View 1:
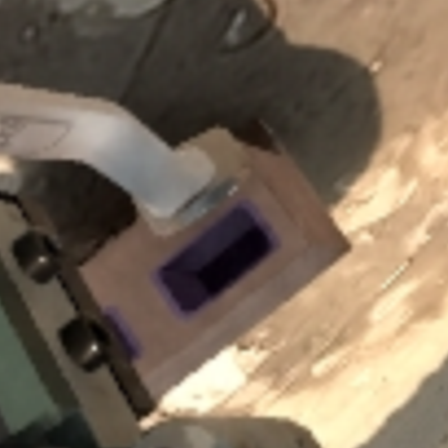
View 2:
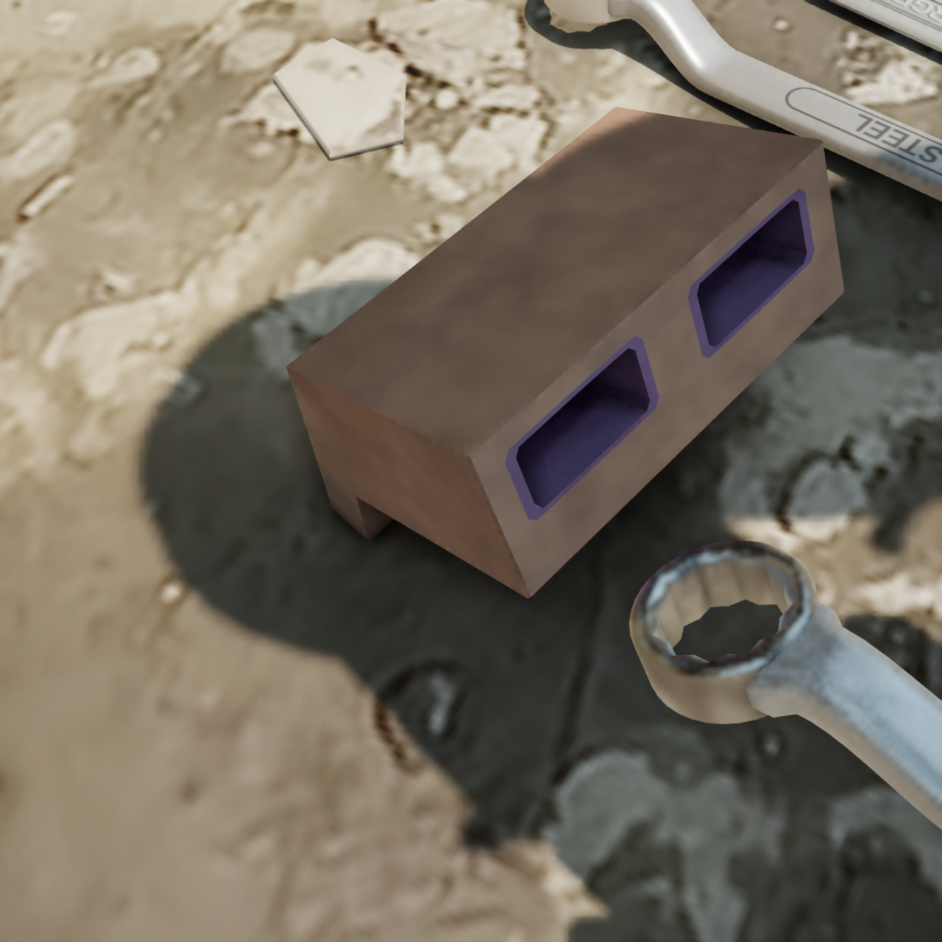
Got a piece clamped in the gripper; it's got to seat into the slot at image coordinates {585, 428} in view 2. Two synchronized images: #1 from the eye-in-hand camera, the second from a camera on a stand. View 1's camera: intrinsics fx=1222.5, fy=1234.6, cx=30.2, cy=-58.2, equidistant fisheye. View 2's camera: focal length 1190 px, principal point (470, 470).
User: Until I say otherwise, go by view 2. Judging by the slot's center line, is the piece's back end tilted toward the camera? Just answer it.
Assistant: yes
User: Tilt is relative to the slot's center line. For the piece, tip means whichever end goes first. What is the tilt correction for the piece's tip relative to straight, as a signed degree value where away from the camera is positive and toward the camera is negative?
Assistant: -4°
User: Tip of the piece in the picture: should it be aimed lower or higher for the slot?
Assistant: higher
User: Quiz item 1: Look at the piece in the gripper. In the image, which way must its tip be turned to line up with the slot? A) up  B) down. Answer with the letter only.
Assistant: A
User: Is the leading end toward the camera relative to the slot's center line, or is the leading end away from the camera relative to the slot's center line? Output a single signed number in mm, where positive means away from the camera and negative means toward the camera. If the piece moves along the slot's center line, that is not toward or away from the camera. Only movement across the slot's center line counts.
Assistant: -0.3
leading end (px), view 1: (208, 182)
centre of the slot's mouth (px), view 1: (214, 260)
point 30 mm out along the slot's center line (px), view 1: (173, 258)
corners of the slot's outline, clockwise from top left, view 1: (155, 272), (242, 202), (275, 247), (186, 317)
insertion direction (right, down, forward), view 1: [0.44, 0.25, 0.86]
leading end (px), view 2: (659, 597)
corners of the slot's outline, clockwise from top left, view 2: (513, 451), (633, 343), (651, 406), (538, 513)
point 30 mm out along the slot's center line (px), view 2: (734, 491)
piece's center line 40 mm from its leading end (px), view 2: (904, 710)
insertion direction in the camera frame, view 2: [-0.64, -0.33, 0.69]
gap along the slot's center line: 26.6 mm
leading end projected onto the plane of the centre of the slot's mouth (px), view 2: (535, 531)
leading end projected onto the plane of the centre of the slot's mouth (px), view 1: (242, 189)
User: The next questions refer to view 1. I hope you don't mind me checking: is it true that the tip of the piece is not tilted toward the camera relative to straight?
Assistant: Yes
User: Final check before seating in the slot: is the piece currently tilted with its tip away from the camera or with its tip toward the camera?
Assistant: It is tilted with its tip 3° away from the camera.
